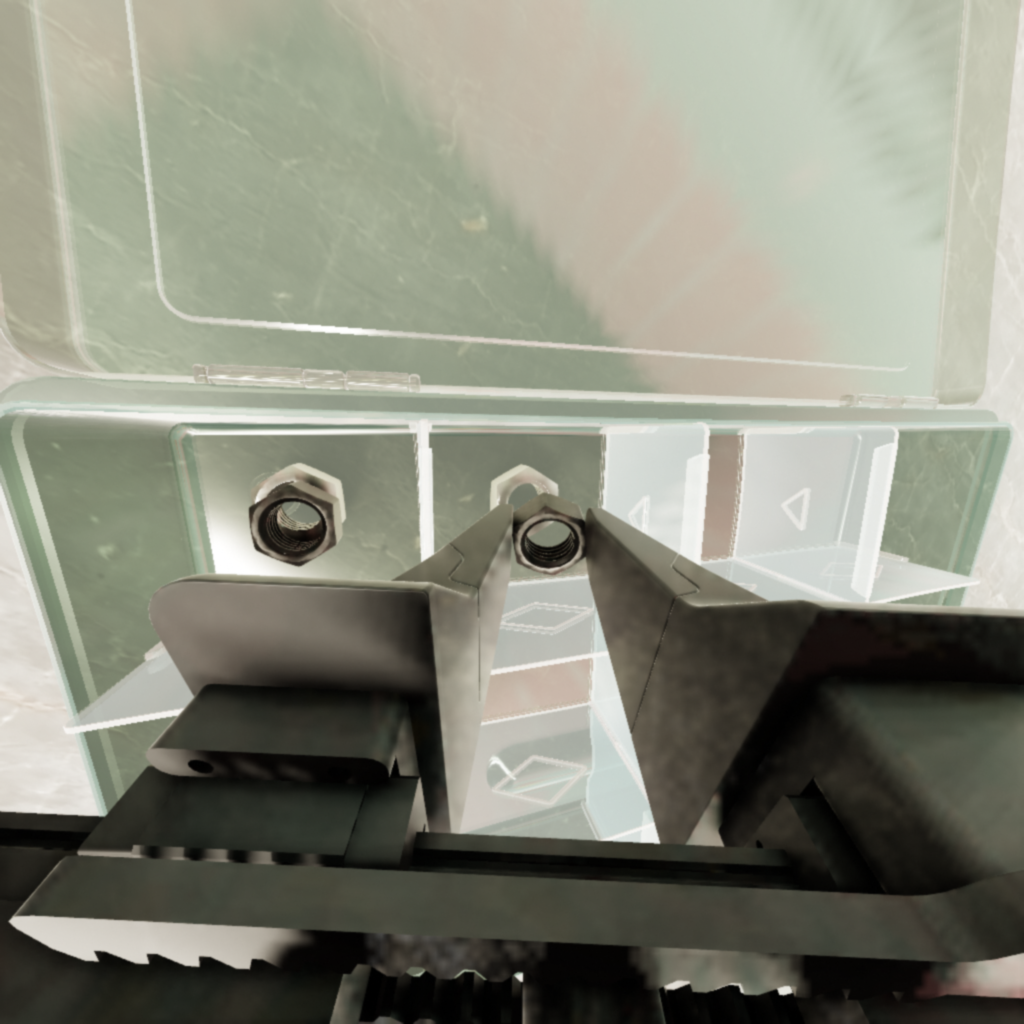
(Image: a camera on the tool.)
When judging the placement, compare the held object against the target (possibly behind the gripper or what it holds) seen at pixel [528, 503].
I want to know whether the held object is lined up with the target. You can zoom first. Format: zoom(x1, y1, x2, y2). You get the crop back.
zoom(450, 430, 600, 580)
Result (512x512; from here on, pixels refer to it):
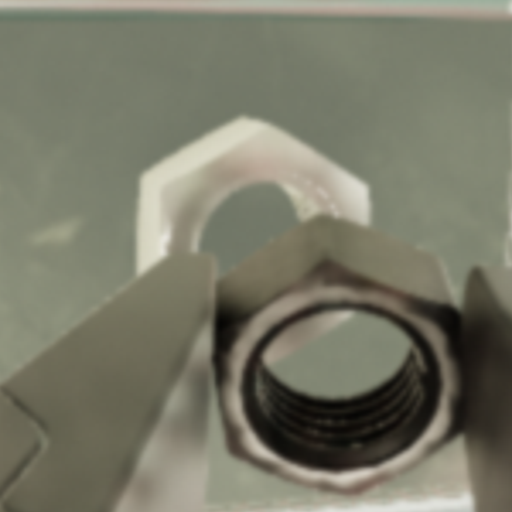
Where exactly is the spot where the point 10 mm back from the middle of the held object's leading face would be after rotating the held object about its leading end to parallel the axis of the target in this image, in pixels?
x=374, y=353
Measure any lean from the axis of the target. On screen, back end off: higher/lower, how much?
Lower, 14°
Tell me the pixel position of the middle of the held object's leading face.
x=332, y=324
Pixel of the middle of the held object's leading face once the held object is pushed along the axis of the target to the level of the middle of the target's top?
x=272, y=283
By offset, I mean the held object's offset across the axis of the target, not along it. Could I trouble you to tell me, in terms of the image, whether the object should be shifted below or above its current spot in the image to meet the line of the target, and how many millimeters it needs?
Above, 3.5 mm
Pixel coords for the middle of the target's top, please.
x=267, y=251
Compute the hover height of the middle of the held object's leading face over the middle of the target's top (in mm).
17.7 mm
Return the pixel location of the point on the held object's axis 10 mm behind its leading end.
x=339, y=381
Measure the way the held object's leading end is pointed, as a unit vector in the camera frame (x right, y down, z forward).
[0.02, -0.45, 0.89]
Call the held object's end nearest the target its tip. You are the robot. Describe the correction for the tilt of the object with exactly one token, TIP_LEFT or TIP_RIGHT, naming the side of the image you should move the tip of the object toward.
TIP_LEFT
